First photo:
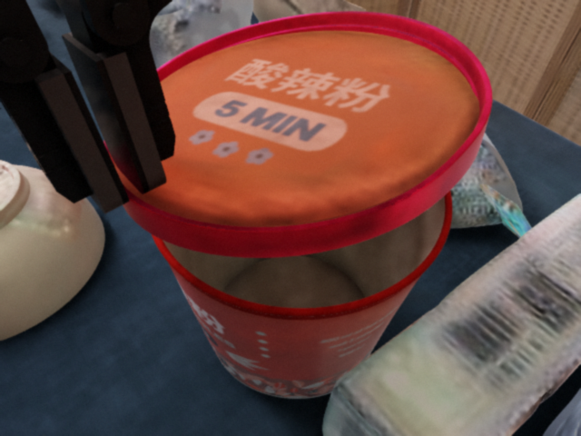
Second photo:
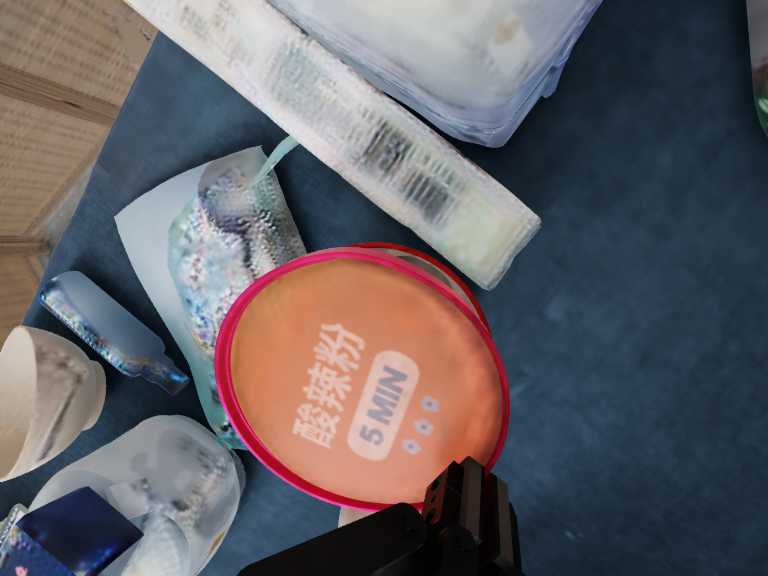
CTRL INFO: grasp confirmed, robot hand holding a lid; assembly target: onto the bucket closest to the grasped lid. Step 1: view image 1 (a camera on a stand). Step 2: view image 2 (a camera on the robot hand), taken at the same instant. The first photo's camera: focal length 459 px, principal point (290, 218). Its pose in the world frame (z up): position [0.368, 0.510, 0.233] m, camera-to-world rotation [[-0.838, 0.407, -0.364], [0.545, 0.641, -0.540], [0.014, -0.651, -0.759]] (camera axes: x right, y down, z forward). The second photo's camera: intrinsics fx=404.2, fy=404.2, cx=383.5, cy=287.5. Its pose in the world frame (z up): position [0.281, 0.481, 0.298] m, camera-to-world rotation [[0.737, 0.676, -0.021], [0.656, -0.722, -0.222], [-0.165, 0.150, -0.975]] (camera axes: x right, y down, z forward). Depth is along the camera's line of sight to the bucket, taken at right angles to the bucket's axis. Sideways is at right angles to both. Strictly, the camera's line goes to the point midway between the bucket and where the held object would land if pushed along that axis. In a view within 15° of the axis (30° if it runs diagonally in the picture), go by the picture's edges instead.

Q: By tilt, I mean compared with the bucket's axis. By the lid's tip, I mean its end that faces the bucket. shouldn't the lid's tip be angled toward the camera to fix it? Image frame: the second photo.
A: no
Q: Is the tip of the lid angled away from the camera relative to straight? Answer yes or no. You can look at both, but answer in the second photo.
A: no
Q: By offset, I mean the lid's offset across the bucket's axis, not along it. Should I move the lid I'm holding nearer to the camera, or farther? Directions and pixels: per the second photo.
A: I should move it nearer.
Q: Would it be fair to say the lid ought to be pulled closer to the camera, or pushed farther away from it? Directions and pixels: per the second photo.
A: pulled
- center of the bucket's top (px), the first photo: (299, 182)
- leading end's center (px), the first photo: (292, 127)
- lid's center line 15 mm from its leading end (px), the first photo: (287, 87)
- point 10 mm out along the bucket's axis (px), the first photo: (300, 162)
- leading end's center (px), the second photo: (362, 383)
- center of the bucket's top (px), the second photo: (378, 358)
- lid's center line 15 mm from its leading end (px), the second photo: (351, 402)
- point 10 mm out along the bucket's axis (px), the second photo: (374, 365)
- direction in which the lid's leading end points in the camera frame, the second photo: [0.23, -0.30, 0.93]
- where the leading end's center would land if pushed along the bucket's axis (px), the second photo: (372, 365)
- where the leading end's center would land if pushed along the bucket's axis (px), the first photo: (291, 174)
